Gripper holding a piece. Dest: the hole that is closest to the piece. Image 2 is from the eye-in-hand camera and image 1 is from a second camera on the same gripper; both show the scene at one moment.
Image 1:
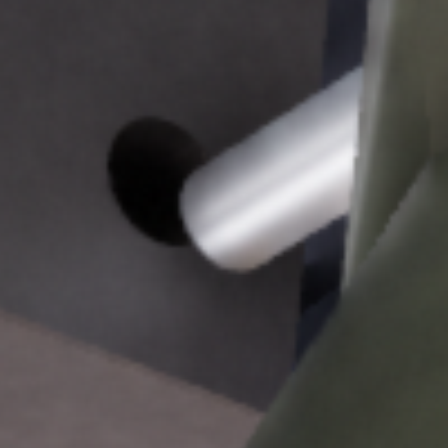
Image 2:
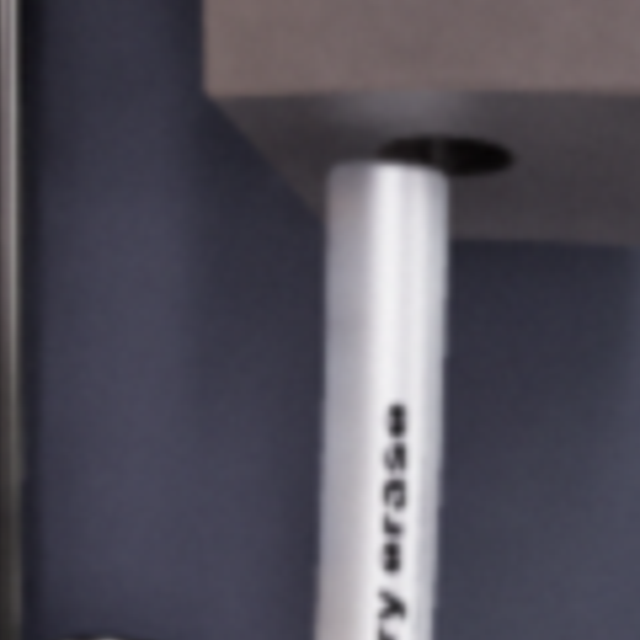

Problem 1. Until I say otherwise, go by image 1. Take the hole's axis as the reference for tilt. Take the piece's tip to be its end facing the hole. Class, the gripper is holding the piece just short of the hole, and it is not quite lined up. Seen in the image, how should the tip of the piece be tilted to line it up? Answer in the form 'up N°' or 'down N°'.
up 3°
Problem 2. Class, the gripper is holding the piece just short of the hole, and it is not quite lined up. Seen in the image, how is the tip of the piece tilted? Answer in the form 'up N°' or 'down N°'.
down 3°
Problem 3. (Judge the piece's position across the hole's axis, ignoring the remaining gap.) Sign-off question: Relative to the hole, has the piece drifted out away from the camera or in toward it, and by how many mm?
Out away from the camera, 1.1 mm
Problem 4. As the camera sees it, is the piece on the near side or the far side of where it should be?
the far side
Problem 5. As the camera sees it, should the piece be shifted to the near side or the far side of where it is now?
the near side
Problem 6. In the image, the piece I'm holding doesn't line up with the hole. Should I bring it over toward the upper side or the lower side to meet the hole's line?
upper
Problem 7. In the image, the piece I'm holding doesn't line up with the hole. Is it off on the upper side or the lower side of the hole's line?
lower
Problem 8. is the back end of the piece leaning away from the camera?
yes
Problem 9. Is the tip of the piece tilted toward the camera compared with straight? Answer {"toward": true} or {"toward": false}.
{"toward": true}
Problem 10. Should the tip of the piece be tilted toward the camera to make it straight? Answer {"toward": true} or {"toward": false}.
{"toward": false}
